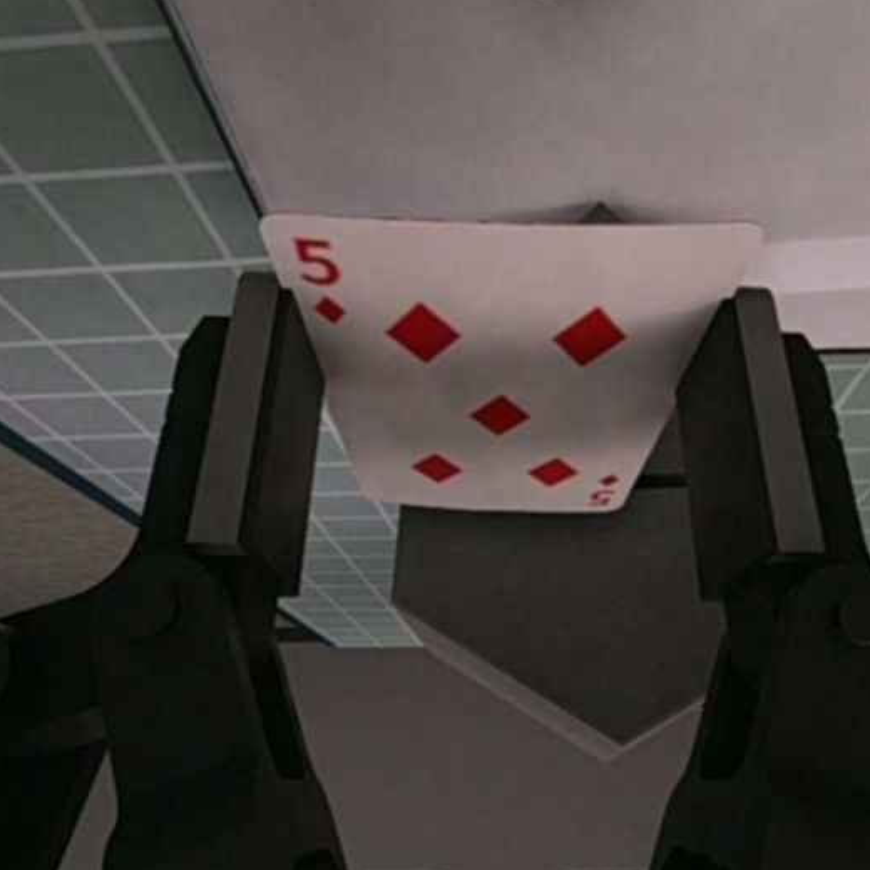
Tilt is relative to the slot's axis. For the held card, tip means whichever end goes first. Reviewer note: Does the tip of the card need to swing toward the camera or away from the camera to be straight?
The tip needs to swing 2° toward the camera.
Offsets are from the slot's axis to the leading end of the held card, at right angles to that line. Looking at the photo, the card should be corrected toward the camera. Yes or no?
No
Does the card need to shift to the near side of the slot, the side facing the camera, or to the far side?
far
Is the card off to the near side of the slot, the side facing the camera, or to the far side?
near
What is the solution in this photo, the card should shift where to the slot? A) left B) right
B
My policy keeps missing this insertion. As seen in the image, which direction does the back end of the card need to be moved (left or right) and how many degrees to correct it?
Left, 7 degrees
